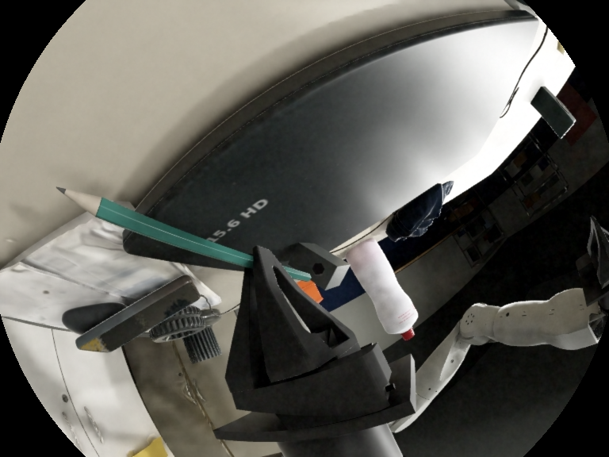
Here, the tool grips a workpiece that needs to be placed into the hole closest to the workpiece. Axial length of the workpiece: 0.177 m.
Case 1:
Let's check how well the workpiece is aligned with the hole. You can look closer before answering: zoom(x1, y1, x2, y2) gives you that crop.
zoom(260, 220, 360, 320)
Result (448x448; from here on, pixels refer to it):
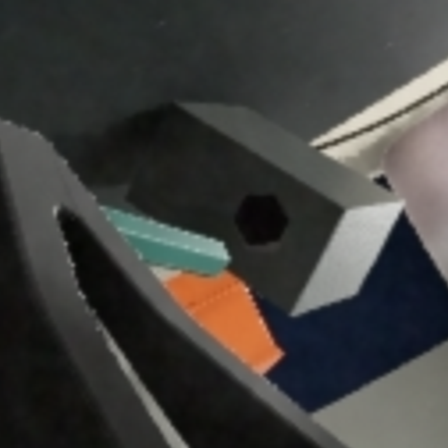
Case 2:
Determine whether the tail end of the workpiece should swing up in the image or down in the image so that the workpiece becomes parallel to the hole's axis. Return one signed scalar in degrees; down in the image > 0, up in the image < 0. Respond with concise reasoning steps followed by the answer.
Leading end at (214, 260)
20 mm back along its center line: (162, 246)
If it were straight, that would be at (155, 270)
The difference has a component of 22.8 px up in the image
At about 5.77 px/mm, that's 22.8 / 5.77 = 4.0 mm
Its tail end leans asin(4.0 / 20) = 12° that way, so its leading end points down in the image
Answer: 12
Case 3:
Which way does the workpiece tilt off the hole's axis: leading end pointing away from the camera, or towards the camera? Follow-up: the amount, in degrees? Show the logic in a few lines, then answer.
Leading end at (214, 260)
20 mm back along its center line: (162, 246)
If it were straight, that would be at (155, 270)
The difference has a component of 8.9 px towards the camera
At about 4.82 px/mm, that's 8.9 / 4.82 = 1.8 mm
Its tail end leans asin(1.8 / 20) = 5° that way, so its leading end points away from the camera
Answer: Away, 5 degrees
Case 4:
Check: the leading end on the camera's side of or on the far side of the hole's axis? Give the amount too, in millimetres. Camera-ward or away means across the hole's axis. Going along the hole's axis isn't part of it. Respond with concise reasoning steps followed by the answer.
Leading end at (214, 260), hole at (261, 220)
Gap along the axis ≈ 23.6 mm
Pushed straight in, it lands at (270, 249)
Its miss has a component of 4.7 px towards the camera
Scale that way ≈ 4.2 px/mm
Offset = 4.7 / 4.2 = 1.1 mm
Answer: Camera's side, 1.1 mm
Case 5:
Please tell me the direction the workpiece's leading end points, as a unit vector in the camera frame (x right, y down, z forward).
[0.46, 0.31, 0.83]
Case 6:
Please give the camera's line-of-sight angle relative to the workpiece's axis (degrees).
27 degrees
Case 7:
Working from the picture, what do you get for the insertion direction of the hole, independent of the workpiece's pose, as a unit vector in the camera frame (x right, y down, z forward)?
[0.52, 0.10, 0.85]
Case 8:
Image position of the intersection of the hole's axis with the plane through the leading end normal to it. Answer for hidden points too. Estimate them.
(203, 228)
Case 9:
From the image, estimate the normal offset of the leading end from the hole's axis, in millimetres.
6.4 mm
